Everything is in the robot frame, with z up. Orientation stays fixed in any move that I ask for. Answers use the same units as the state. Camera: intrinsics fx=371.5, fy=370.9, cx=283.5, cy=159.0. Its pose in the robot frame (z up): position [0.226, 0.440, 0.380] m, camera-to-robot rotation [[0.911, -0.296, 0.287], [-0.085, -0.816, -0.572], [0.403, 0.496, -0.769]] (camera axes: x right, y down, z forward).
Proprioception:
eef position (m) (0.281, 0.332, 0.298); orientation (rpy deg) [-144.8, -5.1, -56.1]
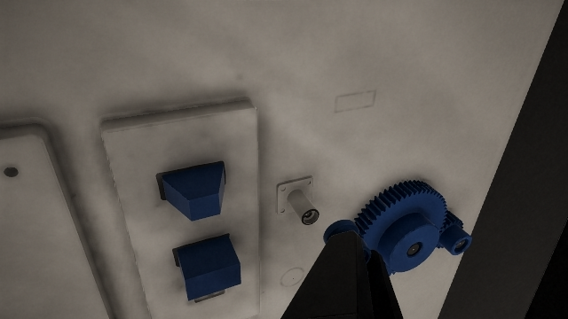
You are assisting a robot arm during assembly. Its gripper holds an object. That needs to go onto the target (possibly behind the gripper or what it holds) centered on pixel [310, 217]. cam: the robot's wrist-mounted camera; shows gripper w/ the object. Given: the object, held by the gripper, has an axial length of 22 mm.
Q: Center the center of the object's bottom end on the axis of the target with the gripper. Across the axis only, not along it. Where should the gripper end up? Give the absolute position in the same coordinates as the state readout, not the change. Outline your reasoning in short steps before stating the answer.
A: Now at (0.281, 0.332, 0.298)
Move by (-0.006, -0.001, 0.000)
x: 0.281 - 0.006 = 0.275
y: 0.332 - 0.001 = 0.331
z: 0.298 + 0.000 = 0.298
Final answer: (0.275, 0.331, 0.298)
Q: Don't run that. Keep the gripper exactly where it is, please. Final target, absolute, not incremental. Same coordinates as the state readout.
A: (0.281, 0.332, 0.298)
